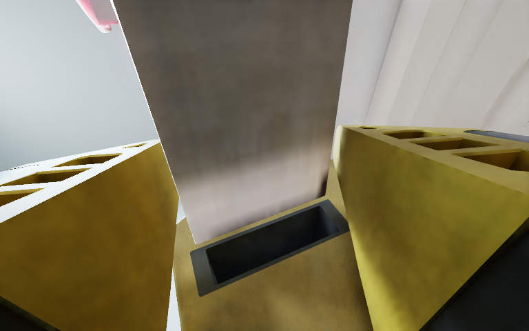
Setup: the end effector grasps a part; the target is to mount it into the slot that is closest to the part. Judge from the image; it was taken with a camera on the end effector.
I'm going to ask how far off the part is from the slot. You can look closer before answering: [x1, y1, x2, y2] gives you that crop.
[70, 10, 390, 330]
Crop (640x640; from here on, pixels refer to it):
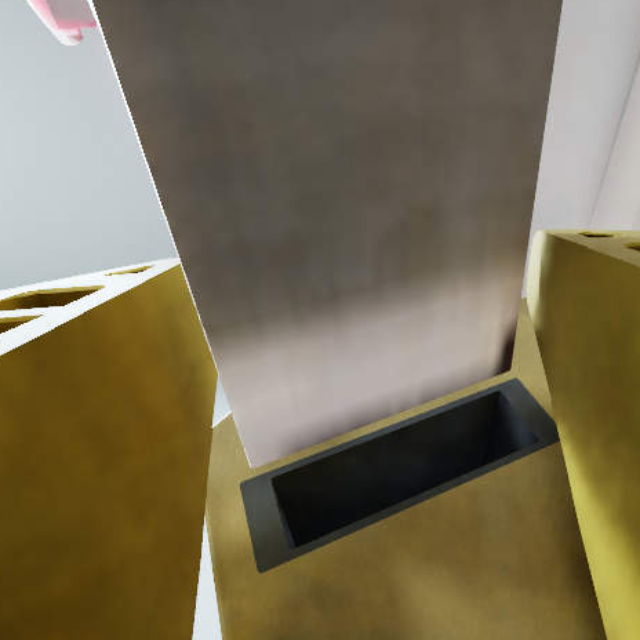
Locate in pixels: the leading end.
(379, 392)
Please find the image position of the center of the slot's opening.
(408, 459)
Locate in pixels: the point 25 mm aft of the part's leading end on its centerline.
(369, 275)
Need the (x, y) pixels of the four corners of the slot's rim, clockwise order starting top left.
(270, 478), (499, 389), (540, 441), (289, 551)
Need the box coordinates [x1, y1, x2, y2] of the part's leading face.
[237, 334, 511, 471]
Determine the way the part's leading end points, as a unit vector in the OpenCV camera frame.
[0.04, 0.82, 0.57]
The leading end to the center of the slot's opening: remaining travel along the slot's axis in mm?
12.5 mm
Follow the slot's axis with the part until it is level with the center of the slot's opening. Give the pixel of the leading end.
(381, 431)
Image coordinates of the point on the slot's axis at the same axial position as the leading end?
(409, 420)
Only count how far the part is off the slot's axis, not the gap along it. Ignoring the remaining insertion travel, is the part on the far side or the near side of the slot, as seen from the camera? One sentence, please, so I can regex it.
It is on the far side.
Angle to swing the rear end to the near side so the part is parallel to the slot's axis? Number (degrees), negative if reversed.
6
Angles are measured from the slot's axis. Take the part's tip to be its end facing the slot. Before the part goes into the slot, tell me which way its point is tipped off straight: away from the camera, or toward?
Toward
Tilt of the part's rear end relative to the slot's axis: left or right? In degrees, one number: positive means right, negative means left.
-1
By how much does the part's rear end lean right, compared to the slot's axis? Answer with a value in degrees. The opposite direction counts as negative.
-1
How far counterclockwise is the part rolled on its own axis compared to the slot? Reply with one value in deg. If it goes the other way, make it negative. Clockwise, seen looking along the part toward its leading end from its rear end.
1
